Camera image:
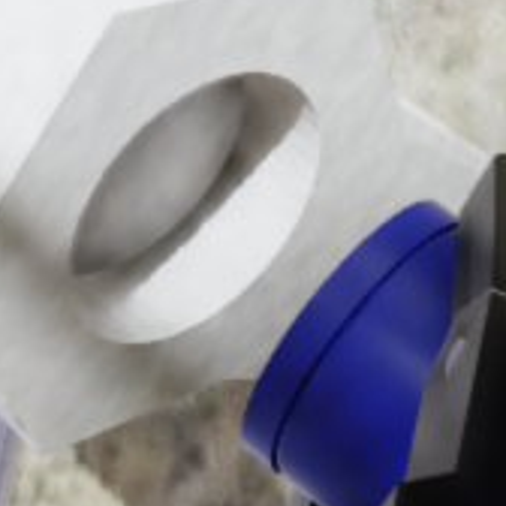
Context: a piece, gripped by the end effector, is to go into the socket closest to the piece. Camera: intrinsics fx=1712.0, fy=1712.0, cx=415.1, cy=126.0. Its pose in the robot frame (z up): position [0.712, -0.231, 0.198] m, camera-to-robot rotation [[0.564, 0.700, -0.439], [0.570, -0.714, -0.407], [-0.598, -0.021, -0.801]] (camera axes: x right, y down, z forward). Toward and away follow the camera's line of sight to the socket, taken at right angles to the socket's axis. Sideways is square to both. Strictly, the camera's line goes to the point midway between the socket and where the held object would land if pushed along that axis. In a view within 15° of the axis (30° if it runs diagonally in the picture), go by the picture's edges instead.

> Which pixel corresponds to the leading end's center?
(346, 325)
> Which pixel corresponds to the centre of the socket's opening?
(200, 211)
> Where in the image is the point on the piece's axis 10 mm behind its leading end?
(421, 385)
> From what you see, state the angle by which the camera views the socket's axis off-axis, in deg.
54 degrees
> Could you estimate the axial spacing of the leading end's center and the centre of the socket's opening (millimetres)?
20 mm
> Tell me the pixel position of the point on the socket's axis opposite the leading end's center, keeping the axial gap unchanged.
(323, 314)
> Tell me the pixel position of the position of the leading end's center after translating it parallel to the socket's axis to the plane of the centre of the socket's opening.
(225, 224)
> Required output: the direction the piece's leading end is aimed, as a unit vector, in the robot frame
[-0.96, -0.16, 0.23]
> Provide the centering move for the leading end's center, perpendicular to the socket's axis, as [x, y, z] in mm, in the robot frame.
[-0.5, 1.8, 4.8]
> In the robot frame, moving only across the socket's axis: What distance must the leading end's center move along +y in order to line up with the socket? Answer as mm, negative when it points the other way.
2
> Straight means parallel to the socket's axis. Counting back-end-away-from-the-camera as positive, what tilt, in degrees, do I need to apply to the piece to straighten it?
-14 degrees
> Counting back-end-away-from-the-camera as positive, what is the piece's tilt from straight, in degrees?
14 degrees
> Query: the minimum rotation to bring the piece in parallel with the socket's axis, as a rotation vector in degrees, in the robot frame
[3, -13, 5]
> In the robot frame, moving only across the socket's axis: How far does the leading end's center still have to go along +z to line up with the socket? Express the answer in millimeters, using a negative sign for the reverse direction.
5
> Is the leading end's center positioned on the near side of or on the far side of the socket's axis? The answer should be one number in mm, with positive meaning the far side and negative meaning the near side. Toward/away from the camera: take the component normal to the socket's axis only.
5
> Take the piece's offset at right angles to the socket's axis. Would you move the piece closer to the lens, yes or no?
Yes
